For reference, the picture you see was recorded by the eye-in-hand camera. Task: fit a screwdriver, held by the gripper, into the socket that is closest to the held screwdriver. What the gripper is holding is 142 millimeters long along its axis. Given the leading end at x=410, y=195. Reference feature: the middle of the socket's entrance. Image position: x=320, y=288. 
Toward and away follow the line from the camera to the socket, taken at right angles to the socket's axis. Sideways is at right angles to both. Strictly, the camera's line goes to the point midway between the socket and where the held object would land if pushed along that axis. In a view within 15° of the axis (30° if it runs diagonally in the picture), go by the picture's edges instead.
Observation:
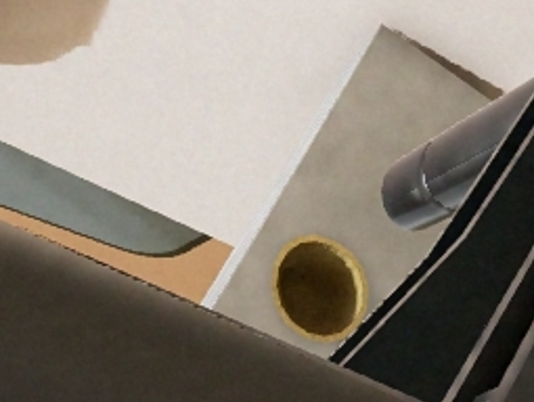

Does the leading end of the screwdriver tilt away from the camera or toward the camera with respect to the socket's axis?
away
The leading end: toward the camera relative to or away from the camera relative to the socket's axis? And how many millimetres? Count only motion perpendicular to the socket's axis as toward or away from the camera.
away, 2.8 mm
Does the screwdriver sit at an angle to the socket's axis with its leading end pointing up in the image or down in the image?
up
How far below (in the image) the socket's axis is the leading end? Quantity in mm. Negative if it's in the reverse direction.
-0.8
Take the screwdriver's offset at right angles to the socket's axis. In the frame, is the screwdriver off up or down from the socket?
up
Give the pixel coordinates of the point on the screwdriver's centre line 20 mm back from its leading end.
x=478, y=158
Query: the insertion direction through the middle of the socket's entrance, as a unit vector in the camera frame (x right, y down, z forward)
[-0.45, 0.49, 0.75]
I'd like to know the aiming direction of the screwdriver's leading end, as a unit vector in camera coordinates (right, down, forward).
[-0.44, 0.30, 0.85]
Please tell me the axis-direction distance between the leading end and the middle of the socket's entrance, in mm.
28.8 mm
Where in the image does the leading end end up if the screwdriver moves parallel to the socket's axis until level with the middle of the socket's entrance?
x=327, y=274
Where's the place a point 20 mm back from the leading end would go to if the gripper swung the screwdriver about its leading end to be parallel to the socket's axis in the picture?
x=479, y=129
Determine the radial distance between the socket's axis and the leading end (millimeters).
2.9 mm
